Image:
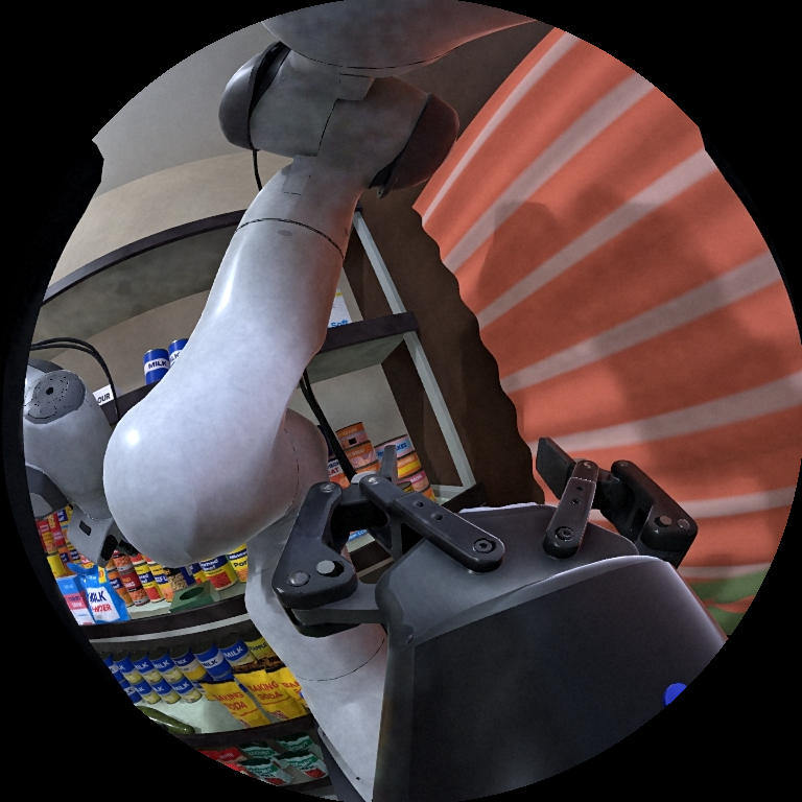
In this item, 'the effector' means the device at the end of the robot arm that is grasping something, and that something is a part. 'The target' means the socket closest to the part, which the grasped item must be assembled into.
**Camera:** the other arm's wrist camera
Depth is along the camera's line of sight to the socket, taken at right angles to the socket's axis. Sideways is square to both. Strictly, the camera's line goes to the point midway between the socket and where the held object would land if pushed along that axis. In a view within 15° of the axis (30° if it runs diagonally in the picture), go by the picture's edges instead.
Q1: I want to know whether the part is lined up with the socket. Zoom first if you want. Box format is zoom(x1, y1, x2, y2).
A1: zoom(150, 520, 260, 630)
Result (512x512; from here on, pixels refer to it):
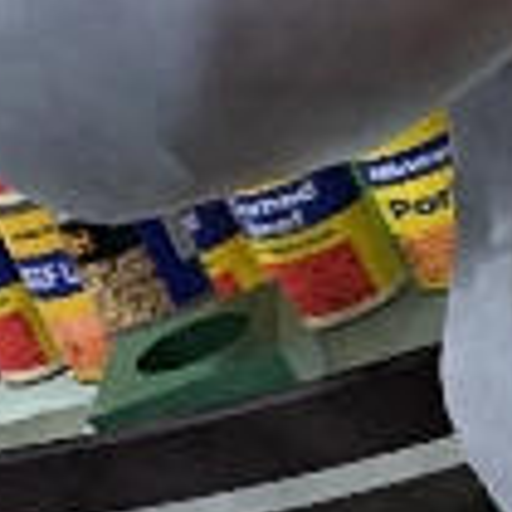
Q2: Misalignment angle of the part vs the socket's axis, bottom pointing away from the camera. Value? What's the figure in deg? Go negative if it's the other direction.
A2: -7
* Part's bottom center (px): (164, 314)
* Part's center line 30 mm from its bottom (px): (128, 242)
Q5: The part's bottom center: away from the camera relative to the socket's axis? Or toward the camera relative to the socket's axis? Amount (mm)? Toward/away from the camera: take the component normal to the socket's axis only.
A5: Unclear from this view: somewhere between 8.0 mm toward and 21.0 mm away. I'd look again from closer, or from another side.
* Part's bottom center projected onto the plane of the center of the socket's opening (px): (183, 348)
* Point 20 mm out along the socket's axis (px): (167, 297)
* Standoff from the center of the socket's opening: 15.1 mm
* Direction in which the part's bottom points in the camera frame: [0.45, 0.88, -0.17]
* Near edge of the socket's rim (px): (203, 359)
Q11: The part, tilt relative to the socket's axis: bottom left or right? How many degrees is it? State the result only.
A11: Left, 2 deg
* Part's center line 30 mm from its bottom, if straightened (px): (127, 245)
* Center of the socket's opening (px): (192, 342)
